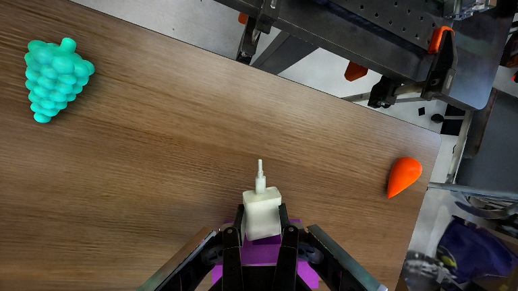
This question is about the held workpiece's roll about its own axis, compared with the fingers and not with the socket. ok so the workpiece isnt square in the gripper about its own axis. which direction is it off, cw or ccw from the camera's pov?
ccw
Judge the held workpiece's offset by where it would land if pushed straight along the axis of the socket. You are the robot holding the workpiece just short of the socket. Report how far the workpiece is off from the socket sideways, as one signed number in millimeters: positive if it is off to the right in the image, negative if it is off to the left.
-6.9 mm
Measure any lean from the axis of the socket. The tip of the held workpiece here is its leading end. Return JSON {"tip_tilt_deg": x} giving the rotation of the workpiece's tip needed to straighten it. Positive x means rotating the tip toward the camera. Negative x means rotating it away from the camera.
{"tip_tilt_deg": 13}
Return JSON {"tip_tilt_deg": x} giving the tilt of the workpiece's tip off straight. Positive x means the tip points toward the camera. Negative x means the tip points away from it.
{"tip_tilt_deg": -13}
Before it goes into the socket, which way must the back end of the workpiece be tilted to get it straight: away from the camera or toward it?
The back end must be tilted 13° away from the camera.
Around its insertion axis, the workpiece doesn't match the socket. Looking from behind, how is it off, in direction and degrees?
Counter-clockwise by 12°
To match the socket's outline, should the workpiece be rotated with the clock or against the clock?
with
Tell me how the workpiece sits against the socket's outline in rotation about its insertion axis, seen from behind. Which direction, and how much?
Counterclockwise, 12 degrees
